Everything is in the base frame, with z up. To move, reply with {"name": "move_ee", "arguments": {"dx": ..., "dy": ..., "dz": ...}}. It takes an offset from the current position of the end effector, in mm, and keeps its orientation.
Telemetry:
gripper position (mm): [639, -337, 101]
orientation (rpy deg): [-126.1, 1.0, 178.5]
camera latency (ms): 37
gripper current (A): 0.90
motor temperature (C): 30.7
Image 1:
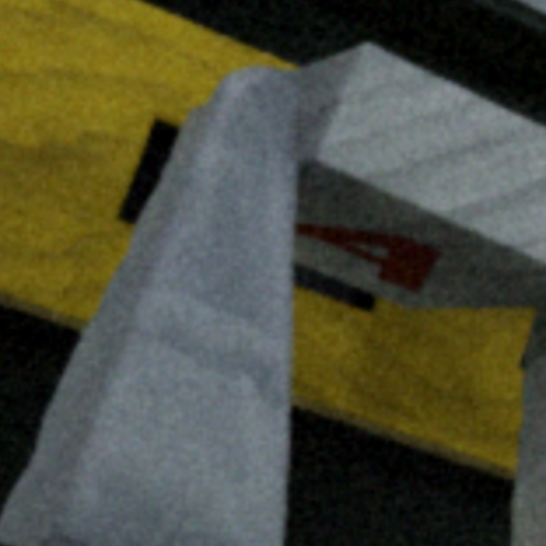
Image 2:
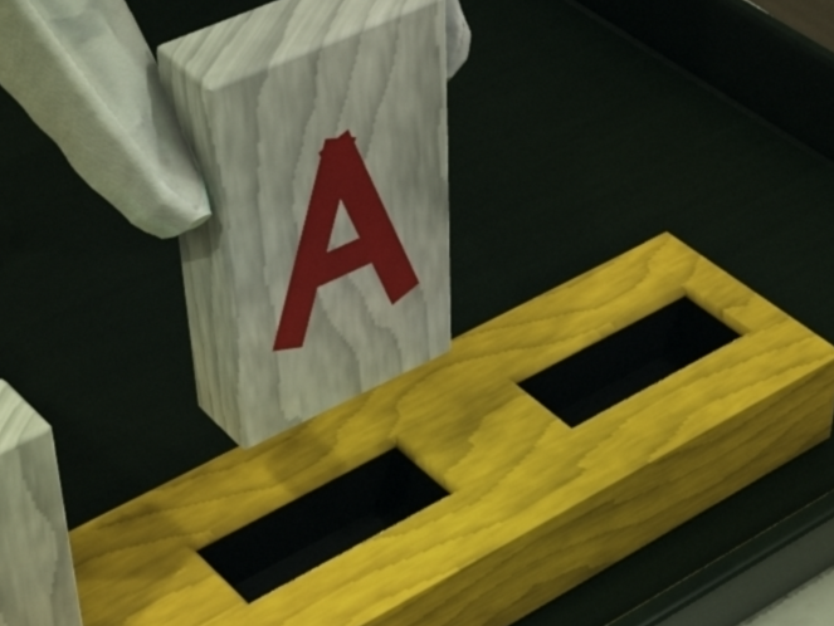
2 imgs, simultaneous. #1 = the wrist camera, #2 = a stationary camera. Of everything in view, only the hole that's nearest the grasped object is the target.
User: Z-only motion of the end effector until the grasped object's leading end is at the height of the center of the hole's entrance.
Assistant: {"name": "move_ee", "arguments": {"dx": 0, "dy": 0, "dz": -23}}
